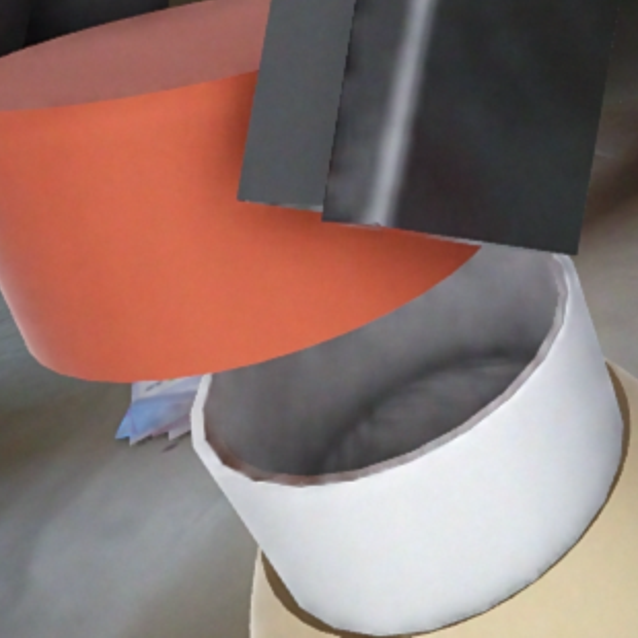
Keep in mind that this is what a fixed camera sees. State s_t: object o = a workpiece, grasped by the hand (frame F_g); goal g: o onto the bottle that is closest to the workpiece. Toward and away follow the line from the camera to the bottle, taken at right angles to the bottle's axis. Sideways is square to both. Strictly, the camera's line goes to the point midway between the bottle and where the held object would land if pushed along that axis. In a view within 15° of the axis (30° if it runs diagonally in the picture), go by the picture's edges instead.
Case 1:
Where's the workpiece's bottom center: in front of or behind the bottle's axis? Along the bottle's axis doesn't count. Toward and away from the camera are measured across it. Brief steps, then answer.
Bottom at (283, 244), bottle at (390, 332)
Gap along the axis ≈ 9.9 mm
Pushed straight on, it lands at (326, 326)
Its miss has a component of 34.7 px away from the viewer
Scale that way ≈ 5.78 px/mm
Offset = 34.7 / 5.78 = 6.0 mm
Answer: behind
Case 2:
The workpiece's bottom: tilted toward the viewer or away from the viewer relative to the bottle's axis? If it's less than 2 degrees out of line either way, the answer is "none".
toward
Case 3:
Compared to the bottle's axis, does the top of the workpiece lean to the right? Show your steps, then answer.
Bottom at (283, 244)
20 mm back along its center line: (214, 31)
If it were straight, that would be at (180, 44)
The difference has a component of 36.4 px to the right
At about 13.48 px/mm, that's 36.4 / 13.48 = 2.7 mm
Its top leans asin(2.7 / 20) = 8° that way, so its bottom points to the left
Answer: yes
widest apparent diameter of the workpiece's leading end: 498 px
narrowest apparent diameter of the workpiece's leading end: 174 px
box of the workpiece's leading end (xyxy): [27, 156, 502, 381]
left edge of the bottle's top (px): (189, 436)
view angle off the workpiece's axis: 68 degrees
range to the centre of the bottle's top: 8.9 cm
